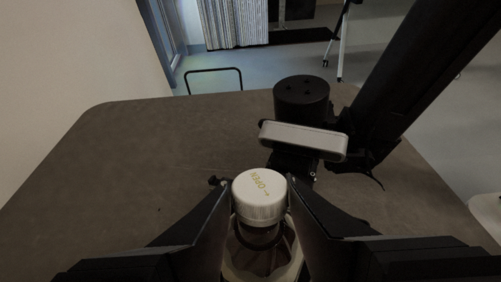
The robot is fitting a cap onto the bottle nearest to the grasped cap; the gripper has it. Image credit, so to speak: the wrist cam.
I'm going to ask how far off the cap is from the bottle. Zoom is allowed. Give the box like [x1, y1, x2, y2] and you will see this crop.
[210, 160, 310, 260]
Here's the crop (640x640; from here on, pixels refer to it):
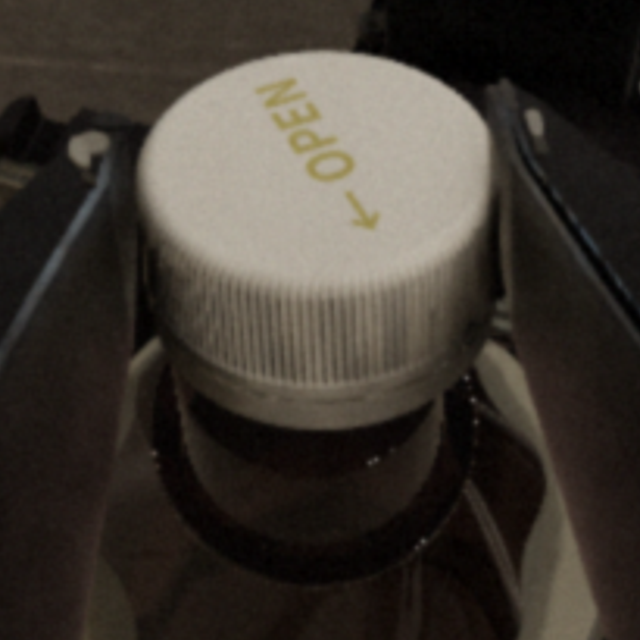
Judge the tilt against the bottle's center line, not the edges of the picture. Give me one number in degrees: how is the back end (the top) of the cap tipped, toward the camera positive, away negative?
-14°
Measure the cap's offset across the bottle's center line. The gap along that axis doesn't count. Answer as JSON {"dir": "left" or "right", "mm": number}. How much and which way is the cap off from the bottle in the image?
{"dir": "right", "mm": 1.6}
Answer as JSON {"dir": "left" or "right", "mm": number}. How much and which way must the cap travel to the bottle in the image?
{"dir": "left", "mm": 1.6}
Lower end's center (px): x=323, y=288
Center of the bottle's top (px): x=307, y=340
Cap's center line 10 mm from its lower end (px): x=318, y=200
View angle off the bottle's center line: 29 deg
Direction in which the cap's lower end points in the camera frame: [0.06, 0.87, 0.48]
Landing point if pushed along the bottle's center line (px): x=324, y=321
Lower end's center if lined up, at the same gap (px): x=305, y=308
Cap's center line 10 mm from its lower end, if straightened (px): x=320, y=223
